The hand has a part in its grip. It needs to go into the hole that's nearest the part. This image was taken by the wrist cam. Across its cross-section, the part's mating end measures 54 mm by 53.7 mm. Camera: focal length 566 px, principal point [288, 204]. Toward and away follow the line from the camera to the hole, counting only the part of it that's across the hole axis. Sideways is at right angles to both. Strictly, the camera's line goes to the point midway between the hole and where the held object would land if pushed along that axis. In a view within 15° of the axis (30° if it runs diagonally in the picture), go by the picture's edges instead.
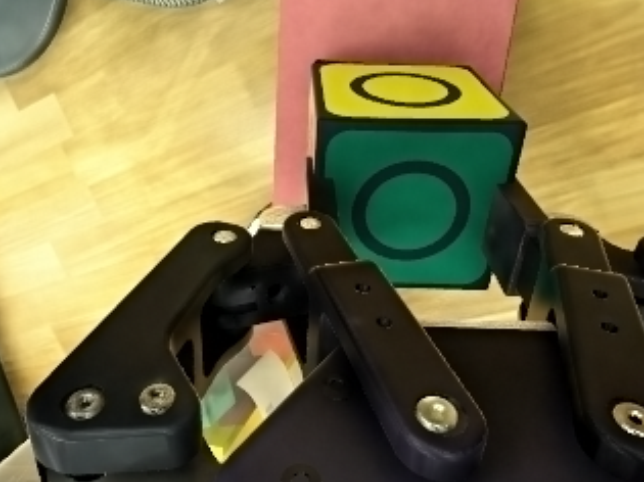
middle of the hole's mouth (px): [383, 139]
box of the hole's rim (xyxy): [305, 59, 471, 213]
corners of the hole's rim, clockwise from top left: [313, 59], [471, 68], [448, 213], [305, 203]
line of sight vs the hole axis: 16 degrees
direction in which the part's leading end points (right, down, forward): [0.01, -0.48, 0.88]
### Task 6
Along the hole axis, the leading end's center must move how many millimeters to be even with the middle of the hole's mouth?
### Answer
Unclear from this far: roughly 2 to 25 mm. A closer look would settle it.
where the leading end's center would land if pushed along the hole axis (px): [382, 133]
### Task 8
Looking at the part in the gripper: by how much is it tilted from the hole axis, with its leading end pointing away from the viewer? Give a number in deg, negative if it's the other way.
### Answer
-8
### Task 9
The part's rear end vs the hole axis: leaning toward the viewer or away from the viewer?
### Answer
away
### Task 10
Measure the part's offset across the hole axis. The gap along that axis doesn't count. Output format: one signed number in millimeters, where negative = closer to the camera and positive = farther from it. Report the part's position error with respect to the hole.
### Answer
-3
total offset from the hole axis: 3 mm
